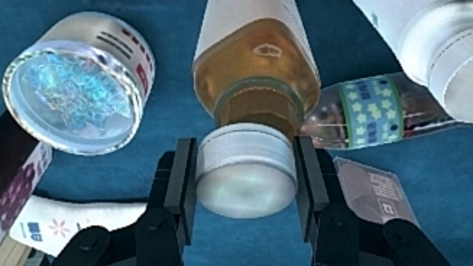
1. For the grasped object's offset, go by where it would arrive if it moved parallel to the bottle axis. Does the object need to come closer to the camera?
Yes.
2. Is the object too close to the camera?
No.
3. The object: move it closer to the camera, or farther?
Closer
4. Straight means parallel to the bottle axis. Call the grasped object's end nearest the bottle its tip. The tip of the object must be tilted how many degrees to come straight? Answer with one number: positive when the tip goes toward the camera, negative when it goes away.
-7°
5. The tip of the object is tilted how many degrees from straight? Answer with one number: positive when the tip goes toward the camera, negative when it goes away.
+7°
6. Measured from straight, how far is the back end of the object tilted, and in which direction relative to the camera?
7°, away from the camera
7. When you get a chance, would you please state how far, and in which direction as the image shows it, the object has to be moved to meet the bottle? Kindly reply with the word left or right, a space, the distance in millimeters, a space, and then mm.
right 6.6 mm
